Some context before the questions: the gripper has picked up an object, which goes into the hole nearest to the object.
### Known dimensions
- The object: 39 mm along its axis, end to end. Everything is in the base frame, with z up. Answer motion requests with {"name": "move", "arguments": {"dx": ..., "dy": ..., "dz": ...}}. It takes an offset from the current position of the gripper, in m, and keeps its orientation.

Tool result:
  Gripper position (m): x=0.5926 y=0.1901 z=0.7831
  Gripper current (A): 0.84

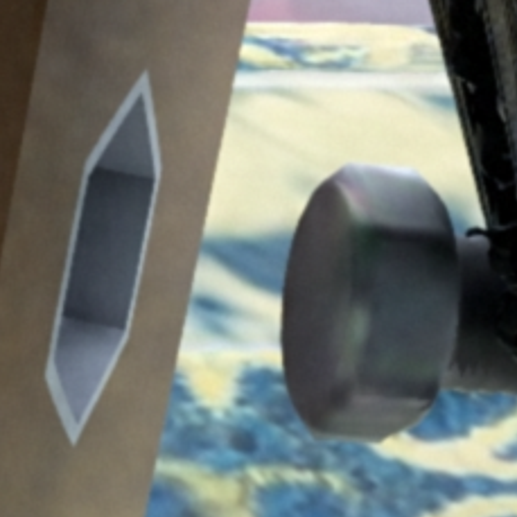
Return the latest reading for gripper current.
0.84 A
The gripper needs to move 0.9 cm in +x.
{"name": "move", "arguments": {"dx": 0.0090, "dy": 0.0000, "dz": 0.0000}}
